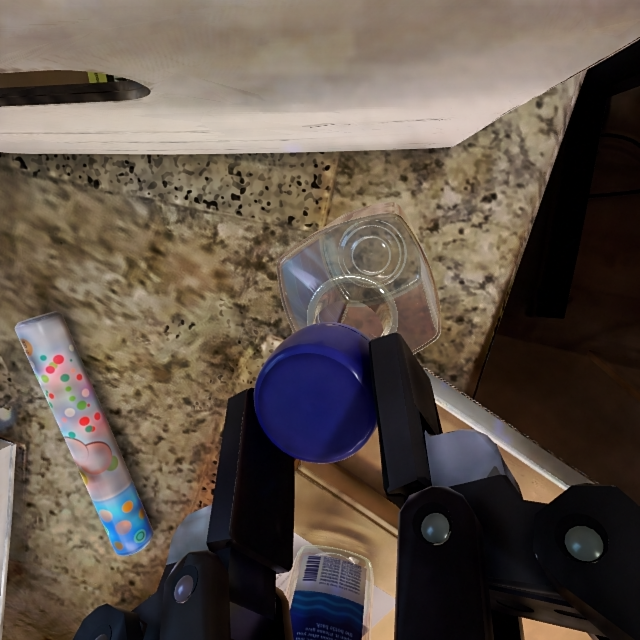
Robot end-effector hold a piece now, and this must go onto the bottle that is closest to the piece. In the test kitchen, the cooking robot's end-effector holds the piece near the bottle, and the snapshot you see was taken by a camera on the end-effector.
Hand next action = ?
Tilt the piece's back end 6 degrees to the right, pivoting on its leading end. Shift the piece 4 mm nearer to the camera. Then push it straight on.
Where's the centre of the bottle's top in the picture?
(346, 335)
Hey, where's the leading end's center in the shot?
(332, 375)
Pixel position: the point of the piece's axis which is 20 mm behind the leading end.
(313, 404)
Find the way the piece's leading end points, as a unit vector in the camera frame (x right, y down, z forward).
[0.24, -0.22, 0.95]
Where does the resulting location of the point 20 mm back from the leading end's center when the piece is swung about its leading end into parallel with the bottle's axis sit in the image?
(321, 410)
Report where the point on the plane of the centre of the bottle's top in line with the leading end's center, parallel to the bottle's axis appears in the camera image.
(341, 346)
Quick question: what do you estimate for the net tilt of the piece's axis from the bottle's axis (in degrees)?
6 degrees
